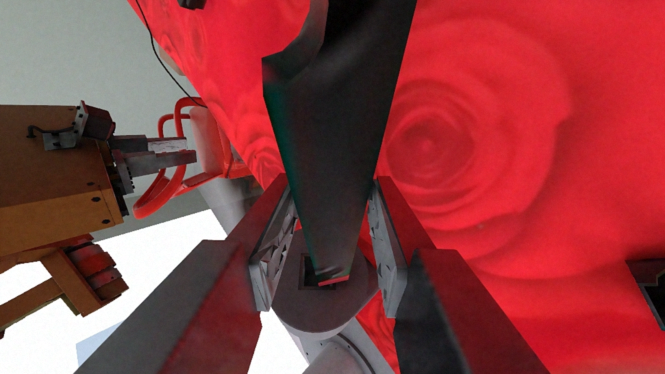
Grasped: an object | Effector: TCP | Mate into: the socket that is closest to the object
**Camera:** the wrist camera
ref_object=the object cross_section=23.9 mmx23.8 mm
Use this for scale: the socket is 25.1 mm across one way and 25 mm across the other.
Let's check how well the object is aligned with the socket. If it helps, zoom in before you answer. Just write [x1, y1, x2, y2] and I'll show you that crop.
[280, 200, 390, 310]
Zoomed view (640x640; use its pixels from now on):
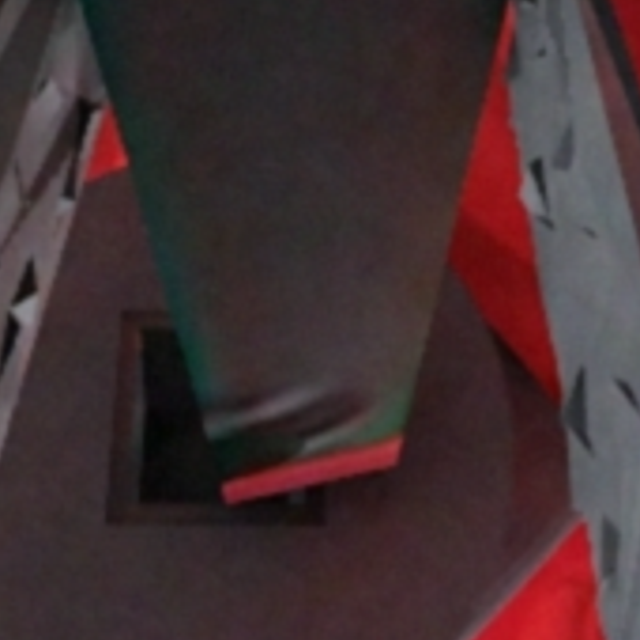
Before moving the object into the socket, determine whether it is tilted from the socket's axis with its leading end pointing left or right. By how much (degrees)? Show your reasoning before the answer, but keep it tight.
Leading end at (294, 395)
50 mm back along its center line: (288, 274)
If it were straight, that would be at (323, 233)
The difference has a component of 30.7 px left
At about 8.99 px/mm, that's 30.7 / 8.99 = 3.4 mm
Its rear end leans asin(3.4 / 50) = 4° that way, so its leading end points right
Answer: 4 degrees right
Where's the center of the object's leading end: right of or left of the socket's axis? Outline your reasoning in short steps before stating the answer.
Leading end at (294, 395), socket at (218, 412)
Gap along the axis ≈ 7.1 mm
Pushed straight in, it lands at (291, 413)
Its miss has a component of 71.8 px right
Scale that way ≈ 6.8 px/mm
Offset = 71.8 / 6.8 = 10.6 mm
Answer: Right
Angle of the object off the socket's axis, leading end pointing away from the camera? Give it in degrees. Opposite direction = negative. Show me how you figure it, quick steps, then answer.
Leading end at (294, 395)
50 mm back along its center line: (288, 274)
If it were straight, that would be at (323, 233)
The difference has a component of 43.3 px closer to the camera
At about 8.4 px/mm, that's 43.3 / 8.4 = 5.2 mm
Its rear end leans asin(5.2 / 50) = 6° that way, so its leading end points farther from the camera
Answer: 6
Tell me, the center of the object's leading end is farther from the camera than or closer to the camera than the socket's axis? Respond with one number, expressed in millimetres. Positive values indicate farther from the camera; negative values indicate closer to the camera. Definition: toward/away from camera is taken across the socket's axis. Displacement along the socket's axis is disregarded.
1.1
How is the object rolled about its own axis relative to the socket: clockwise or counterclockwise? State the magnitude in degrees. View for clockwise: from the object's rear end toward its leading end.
11 degrees counterclockwise
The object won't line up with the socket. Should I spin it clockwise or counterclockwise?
Spin it 11° clockwise.
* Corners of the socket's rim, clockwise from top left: (139, 327), (302, 329), (305, 503), (126, 502)
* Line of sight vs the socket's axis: 19 degrees
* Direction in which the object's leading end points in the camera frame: [0.01, 0.58, 0.82]
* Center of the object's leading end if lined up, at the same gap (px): (219, 394)
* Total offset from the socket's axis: 10.6 mm
